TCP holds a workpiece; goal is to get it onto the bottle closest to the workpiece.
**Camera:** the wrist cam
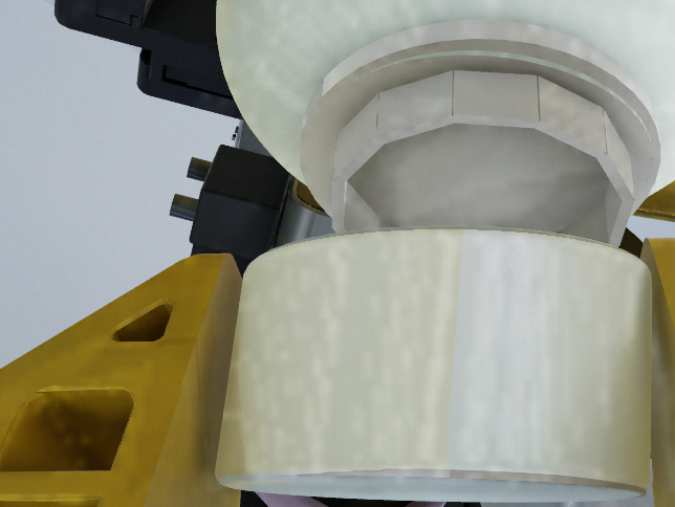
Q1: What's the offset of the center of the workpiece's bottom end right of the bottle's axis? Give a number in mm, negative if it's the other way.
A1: -4.0
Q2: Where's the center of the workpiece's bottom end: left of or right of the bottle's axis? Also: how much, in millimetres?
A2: Left, 4.0 mm
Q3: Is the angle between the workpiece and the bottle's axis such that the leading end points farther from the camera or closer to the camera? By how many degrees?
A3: Closer, 21 deg
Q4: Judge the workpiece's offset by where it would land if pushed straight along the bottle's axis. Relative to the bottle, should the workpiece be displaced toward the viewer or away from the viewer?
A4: Away from the viewer
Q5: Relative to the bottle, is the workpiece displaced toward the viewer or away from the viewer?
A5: Toward the viewer
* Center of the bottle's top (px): [481, 213]
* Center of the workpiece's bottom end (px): [446, 270]
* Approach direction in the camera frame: [0.05, -0.75, 0.65]
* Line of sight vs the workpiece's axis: 77 deg
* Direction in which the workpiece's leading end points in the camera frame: [0.03, -0.94, 0.34]
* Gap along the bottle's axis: 12.0 mm
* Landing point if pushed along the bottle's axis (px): [447, 184]
